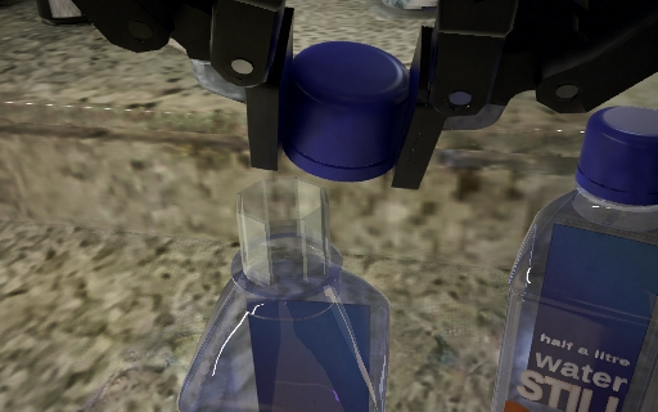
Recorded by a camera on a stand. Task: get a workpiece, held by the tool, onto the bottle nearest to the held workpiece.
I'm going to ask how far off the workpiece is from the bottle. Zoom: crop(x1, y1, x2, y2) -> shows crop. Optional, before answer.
crop(190, 0, 580, 390)
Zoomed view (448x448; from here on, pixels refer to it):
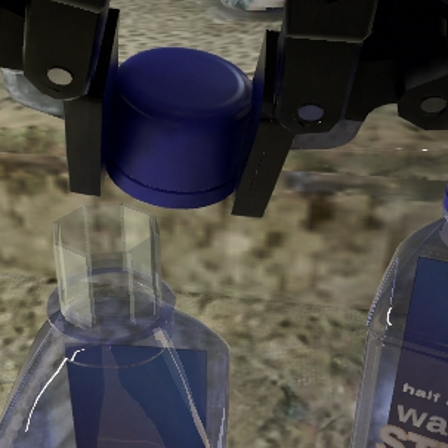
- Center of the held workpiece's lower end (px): [173, 163]
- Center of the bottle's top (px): [105, 228]
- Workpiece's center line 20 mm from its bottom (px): [184, 88]
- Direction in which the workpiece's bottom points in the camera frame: [-0.11, 0.73, 0.68]
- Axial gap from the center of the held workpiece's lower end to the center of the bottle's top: 14 mm
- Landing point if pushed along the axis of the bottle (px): [173, 216]
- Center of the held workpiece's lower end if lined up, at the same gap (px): [101, 175]
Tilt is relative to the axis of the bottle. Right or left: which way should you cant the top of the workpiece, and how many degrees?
Left, 7 degrees
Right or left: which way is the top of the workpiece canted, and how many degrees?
Right, 7 degrees
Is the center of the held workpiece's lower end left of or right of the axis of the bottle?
Right
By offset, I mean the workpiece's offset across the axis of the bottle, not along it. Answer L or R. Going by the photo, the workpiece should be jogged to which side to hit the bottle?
L
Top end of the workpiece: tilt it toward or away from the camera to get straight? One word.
away
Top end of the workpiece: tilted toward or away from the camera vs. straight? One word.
toward
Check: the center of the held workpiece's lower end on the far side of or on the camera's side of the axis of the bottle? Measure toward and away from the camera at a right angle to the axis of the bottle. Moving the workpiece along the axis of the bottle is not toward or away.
Far side
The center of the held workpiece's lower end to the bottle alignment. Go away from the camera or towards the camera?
Towards
